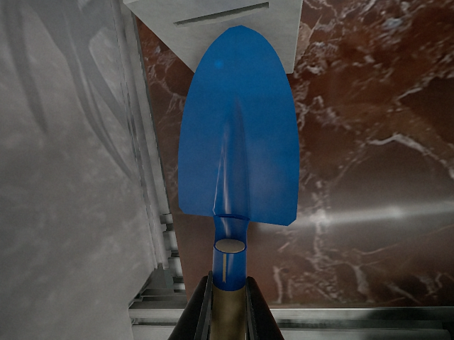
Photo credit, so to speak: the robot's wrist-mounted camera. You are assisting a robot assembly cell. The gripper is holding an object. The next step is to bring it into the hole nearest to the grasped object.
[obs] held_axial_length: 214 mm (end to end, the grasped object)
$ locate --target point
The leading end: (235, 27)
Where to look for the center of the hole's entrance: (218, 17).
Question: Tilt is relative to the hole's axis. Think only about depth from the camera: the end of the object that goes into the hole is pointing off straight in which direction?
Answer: Away from the camera
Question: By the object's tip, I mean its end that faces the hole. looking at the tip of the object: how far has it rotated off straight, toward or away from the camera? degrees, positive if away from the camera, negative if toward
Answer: +2°
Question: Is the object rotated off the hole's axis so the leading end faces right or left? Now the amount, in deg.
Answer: 1 degree left
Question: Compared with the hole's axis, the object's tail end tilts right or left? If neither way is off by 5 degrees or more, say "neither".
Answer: neither
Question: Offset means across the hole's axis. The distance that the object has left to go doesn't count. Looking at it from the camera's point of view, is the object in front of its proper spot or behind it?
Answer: behind
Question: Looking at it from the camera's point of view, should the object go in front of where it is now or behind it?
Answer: front
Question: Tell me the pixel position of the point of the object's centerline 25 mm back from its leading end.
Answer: (234, 80)
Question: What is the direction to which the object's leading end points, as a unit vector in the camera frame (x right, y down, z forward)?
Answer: [0.02, -1.00, -0.05]
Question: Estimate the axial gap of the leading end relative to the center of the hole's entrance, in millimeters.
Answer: 1.6
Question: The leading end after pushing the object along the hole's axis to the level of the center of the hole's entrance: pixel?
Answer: (235, 23)
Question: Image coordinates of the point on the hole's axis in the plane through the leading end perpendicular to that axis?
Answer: (218, 21)
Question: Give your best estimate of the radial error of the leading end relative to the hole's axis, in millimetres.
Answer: 8.7
